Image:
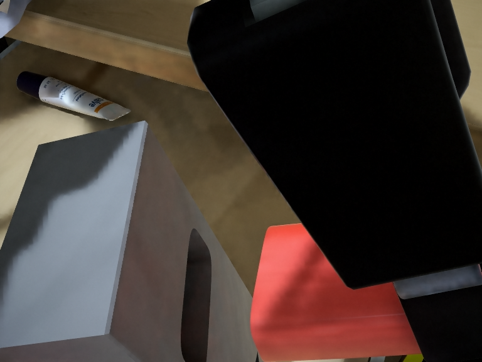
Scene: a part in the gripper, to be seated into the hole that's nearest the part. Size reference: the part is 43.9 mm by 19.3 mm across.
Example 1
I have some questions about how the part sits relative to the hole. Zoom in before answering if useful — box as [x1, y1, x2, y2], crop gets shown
[140, 122, 380, 362]
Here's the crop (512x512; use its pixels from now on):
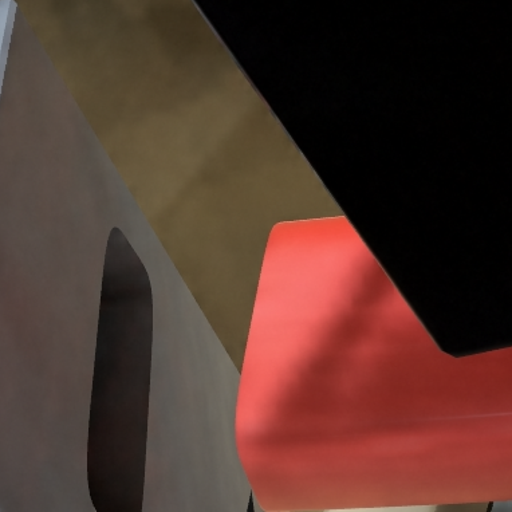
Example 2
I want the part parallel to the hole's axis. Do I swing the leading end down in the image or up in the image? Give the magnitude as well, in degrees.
Down, 3°
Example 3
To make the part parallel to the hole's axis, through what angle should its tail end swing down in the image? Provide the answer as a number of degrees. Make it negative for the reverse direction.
-3
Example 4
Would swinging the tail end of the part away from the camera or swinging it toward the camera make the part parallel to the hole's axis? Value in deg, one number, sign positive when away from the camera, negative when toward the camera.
3
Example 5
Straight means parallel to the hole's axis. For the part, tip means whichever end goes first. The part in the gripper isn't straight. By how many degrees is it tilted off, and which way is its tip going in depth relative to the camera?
3°, tip away from the camera
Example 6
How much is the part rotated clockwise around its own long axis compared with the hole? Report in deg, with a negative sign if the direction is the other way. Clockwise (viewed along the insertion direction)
14
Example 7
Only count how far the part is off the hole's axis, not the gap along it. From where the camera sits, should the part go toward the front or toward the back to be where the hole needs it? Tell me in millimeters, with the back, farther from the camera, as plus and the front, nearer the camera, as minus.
+4.7 mm
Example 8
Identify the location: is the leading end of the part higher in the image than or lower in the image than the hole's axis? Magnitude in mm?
0.0 mm
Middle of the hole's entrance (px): (123, 376)
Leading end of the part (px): (269, 356)
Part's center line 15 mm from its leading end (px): (372, 348)
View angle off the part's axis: 75°
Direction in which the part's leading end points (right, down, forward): [-0.95, 0.13, 0.29]
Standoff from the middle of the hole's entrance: 24.0 mm
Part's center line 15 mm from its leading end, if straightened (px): (372, 341)
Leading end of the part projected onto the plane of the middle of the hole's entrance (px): (112, 378)
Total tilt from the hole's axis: 4°
